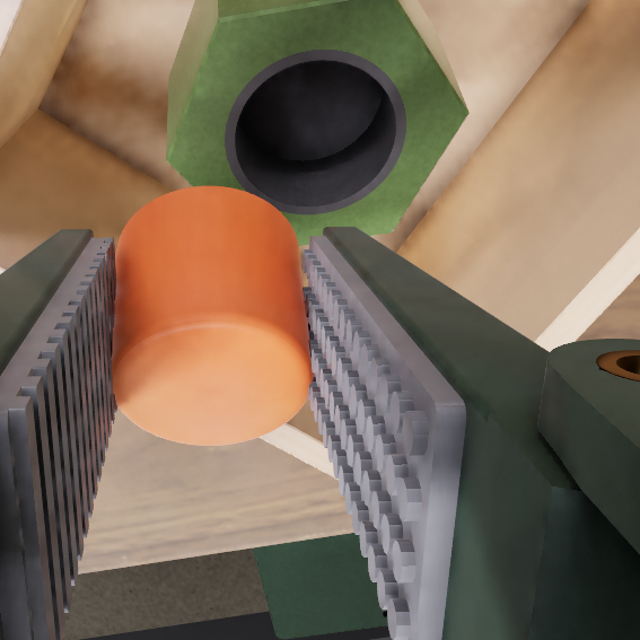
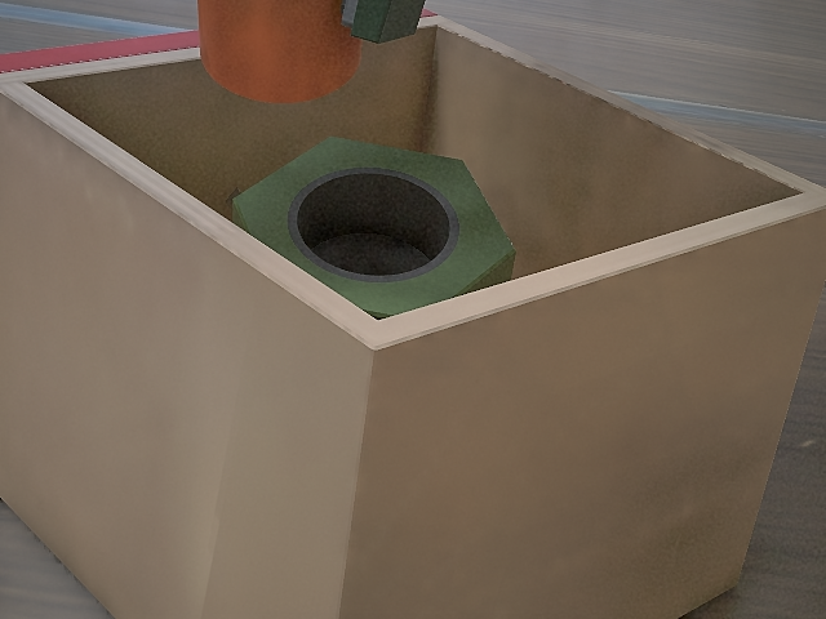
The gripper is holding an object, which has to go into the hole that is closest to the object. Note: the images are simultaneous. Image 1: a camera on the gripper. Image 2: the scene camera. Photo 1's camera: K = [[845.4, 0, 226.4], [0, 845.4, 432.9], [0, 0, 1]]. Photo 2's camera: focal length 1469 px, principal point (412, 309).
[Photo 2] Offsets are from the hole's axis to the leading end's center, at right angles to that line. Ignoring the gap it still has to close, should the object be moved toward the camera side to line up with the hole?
Yes
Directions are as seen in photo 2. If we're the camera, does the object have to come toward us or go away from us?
toward us
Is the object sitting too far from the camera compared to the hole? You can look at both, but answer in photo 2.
Yes
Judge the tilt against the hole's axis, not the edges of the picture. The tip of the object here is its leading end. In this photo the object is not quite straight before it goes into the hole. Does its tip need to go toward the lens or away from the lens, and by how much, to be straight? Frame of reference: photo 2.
Toward the lens, 4°
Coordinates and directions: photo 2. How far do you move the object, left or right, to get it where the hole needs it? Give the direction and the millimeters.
18 mm right
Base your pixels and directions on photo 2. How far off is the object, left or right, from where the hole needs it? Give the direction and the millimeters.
18 mm left
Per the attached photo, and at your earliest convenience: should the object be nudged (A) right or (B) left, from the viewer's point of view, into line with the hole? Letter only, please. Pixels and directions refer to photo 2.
A
